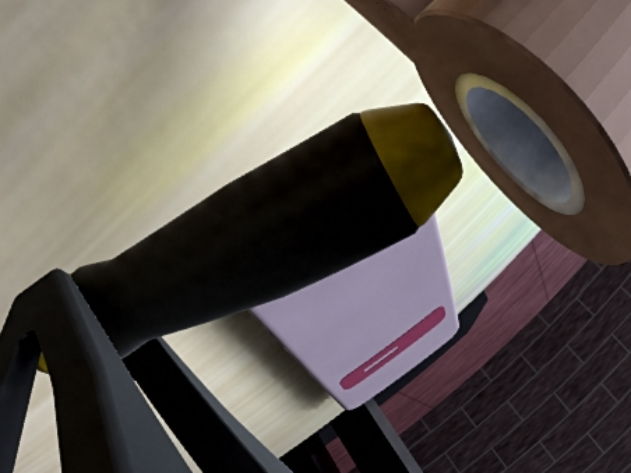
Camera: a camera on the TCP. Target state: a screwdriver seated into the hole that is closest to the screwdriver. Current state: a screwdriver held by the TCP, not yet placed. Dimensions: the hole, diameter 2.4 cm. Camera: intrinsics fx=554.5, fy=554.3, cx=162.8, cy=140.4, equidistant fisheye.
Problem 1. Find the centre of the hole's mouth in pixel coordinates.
[517, 146]
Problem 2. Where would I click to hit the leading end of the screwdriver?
[451, 135]
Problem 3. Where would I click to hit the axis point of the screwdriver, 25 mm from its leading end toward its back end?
[324, 204]
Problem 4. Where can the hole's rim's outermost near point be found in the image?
[540, 128]
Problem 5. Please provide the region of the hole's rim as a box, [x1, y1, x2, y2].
[466, 86, 572, 202]
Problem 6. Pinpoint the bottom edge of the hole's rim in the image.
[564, 202]
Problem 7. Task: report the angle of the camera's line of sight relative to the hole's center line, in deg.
70
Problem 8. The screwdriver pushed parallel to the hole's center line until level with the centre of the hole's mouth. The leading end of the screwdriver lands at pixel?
[475, 112]
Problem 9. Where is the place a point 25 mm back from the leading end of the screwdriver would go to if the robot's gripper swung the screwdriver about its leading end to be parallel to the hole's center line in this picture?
[341, 235]
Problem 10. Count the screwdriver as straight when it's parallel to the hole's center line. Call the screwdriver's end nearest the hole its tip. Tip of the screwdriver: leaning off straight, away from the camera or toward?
Toward
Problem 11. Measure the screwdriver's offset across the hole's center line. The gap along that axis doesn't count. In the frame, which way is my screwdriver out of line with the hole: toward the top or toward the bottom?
top
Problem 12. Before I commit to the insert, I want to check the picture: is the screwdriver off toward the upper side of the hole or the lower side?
It's off toward the upper side in the picture.
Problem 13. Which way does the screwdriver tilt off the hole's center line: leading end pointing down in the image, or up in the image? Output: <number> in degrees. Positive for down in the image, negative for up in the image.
14
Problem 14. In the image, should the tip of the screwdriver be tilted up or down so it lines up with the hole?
up
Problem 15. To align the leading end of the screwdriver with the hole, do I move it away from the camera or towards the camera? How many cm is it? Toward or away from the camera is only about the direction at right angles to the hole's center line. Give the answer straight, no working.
0.45 cm towards
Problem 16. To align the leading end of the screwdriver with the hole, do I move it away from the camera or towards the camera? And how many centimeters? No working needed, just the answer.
0.45 cm towards
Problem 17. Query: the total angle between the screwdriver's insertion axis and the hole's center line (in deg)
19
